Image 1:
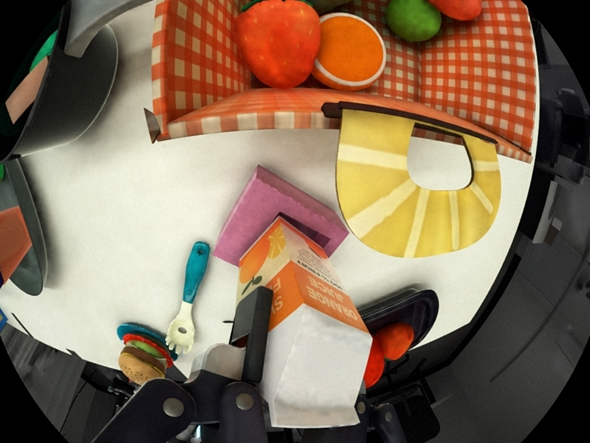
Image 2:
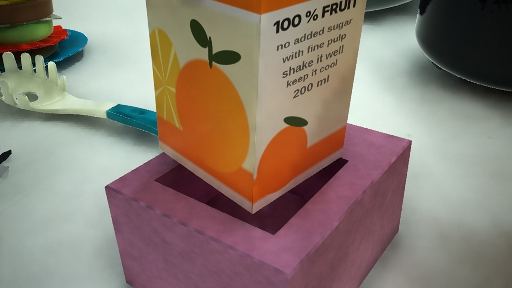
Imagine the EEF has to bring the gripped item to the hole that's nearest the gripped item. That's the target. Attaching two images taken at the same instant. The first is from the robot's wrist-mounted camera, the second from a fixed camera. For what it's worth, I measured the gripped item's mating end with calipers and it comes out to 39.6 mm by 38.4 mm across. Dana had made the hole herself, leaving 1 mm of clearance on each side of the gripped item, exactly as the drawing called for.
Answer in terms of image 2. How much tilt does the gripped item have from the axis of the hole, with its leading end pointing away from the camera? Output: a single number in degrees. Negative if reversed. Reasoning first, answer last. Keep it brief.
Leading end at (251, 152)
30 mm back along its center line: (254, 56)
If it were straight, that would be at (247, 53)
The difference has a component of 2.1 px nearer to the camera
At about 1.25 px/mm, that's 2.1 / 1.25 = 1.7 mm
Its back end leans asin(1.7 / 30) = 3° that way, so its leading end points further from the camera
=> 3

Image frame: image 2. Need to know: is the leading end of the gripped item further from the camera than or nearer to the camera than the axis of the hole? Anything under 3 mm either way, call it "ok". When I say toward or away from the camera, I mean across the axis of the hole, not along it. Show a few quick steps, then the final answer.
Image 2: leading end at (251, 152), hole at (253, 170)
Image 1: leading end at (281, 253), hole at (288, 249)
Let g be the gap along the axis, d the offset away from image 2's camera, and s the offset to the right in image 2
s ≈ -0.5 mm
In image 2 it looks 5.2 mm out along the axis: 0.84 g + 0.54 d = 5.2
In image 1 it looks -5.1 mm across the axis (right is positive): -1.0 d + 0.06 s = -5.1
Solving: g = 2.9 mm, d = 5.1 mm
=> further

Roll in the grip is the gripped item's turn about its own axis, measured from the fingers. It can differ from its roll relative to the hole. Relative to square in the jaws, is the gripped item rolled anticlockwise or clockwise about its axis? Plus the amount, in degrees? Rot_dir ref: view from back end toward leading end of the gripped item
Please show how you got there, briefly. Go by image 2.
Across its leading end, its midline runs from (208, 127) to (302, 182)
Square in the fingers, that would run from (203, 129) to (307, 178)
So it's rolled about 6° clockwise
=> 6° clockwise

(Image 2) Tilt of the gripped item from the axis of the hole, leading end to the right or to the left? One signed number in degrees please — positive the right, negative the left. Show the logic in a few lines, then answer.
Leading end at (251, 152)
30 mm back along its center line: (254, 56)
If it were straight, that would be at (247, 53)
The difference has a component of 7.3 px to the right
At about 3.83 px/mm, that's 7.3 / 3.83 = 1.9 mm
Its back end leans asin(1.9 / 30) = 4° that way, so its leading end points to the left
=> -4

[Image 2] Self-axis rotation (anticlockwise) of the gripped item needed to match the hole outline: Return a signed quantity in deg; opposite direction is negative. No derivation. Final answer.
9

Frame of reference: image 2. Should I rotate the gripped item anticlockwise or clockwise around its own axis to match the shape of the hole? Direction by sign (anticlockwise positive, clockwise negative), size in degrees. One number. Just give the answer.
9

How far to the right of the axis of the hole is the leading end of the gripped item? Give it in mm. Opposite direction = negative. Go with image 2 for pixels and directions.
-0.5
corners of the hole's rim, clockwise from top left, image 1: (279, 210), (330, 239), (296, 281), (246, 259)
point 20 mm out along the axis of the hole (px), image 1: (291, 268)
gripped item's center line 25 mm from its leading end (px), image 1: (286, 276)
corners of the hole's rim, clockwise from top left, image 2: (151, 180), (240, 125), (351, 160), (273, 235)
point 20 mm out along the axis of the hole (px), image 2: (251, 106)
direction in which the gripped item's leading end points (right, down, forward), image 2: [-0.03, 0.84, 0.54]
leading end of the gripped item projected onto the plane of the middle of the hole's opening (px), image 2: (251, 161)
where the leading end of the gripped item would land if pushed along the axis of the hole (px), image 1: (281, 251)

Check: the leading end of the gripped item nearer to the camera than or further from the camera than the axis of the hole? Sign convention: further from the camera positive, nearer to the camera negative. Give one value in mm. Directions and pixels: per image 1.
0.4
